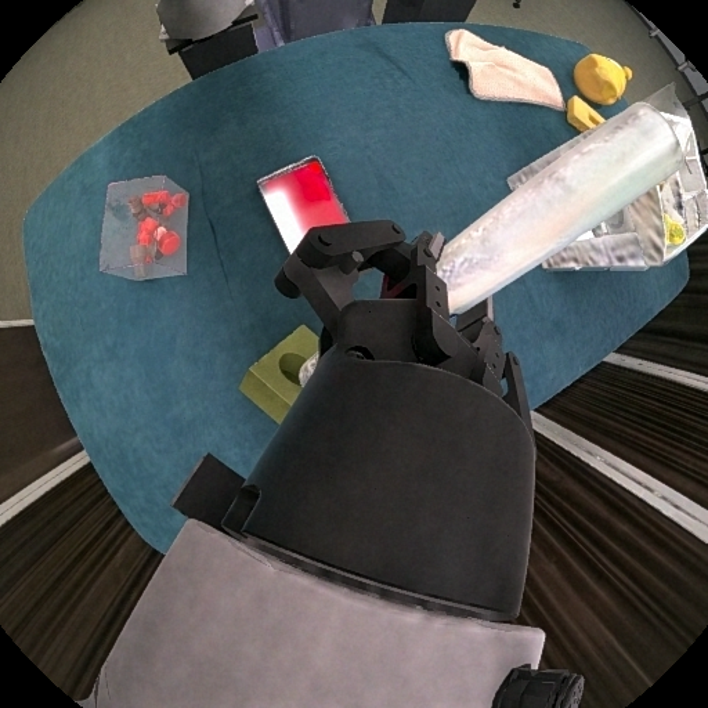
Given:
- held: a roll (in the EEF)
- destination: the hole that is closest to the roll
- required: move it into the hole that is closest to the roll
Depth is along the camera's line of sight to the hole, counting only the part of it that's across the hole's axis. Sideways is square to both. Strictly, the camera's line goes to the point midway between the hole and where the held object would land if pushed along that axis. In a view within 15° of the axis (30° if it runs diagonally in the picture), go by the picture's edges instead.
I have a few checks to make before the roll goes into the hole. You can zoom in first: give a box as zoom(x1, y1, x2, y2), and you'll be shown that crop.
zoom(240, 310, 380, 450)
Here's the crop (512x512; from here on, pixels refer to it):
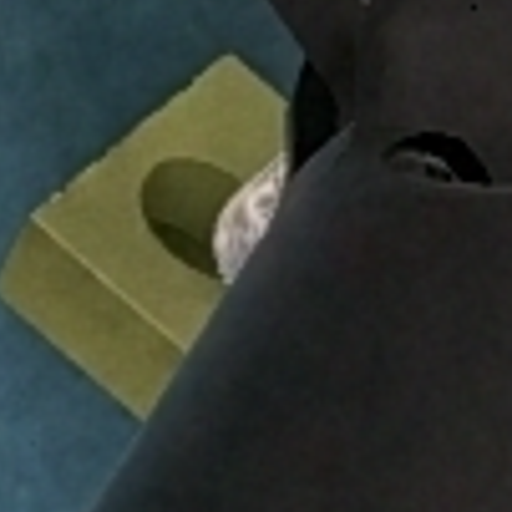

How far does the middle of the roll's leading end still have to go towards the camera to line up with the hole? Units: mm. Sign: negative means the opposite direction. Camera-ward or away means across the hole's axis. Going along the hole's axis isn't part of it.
-2.7

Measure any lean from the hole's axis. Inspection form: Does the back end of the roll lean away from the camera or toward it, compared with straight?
The back end leans 12° toward the camera.

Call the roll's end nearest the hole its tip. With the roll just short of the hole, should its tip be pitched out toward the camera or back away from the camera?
Out toward the camera

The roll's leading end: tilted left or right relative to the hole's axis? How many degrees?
8 degrees left

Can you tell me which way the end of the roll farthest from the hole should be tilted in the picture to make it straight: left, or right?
Left

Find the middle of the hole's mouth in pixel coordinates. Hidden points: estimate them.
x=208, y=216

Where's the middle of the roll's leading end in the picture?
x=275, y=256

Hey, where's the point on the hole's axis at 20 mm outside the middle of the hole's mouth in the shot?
x=244, y=168

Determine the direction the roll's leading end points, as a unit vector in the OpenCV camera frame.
[-0.58, 0.41, 0.71]

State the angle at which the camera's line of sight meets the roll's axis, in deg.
37

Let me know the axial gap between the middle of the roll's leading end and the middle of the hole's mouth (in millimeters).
6.4

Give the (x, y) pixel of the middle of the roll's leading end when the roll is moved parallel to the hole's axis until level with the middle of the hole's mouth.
x=263, y=270
